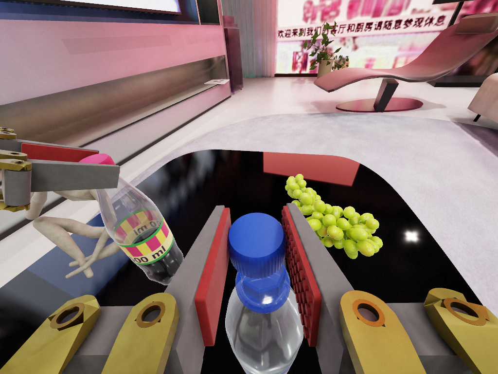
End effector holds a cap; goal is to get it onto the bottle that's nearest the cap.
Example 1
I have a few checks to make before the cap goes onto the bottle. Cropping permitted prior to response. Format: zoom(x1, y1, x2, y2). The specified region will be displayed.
zoom(190, 200, 300, 310)
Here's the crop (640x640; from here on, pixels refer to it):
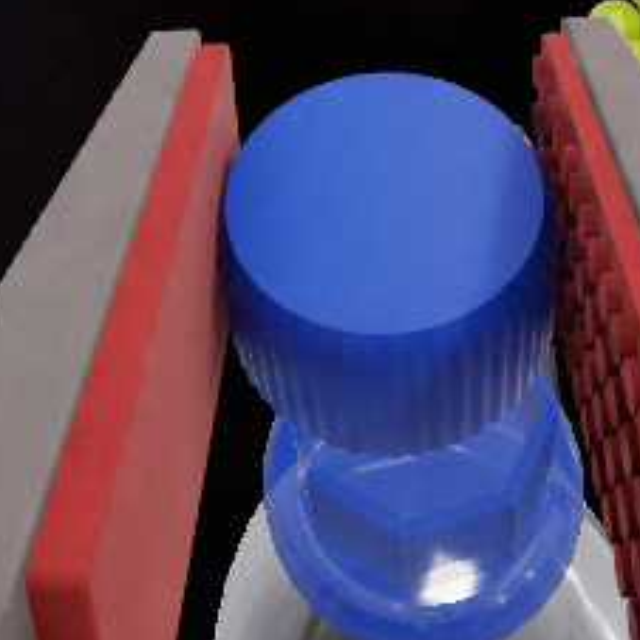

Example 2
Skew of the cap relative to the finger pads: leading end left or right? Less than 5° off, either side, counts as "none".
none

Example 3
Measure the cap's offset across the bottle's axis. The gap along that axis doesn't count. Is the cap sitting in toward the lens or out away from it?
out

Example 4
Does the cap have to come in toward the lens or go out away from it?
in

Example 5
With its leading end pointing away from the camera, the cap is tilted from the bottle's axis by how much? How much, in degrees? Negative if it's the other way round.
-1.4

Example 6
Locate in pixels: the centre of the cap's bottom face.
[391, 295]

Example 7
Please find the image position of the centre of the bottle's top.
[418, 390]

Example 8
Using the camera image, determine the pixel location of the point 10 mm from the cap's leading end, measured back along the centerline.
[386, 230]

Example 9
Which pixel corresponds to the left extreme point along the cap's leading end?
[231, 302]

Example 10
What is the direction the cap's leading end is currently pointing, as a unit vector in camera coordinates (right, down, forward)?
[0.07, 0.79, 0.62]

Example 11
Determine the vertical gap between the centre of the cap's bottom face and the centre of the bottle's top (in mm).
3.2

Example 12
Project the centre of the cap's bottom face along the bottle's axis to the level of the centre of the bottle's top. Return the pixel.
[392, 313]
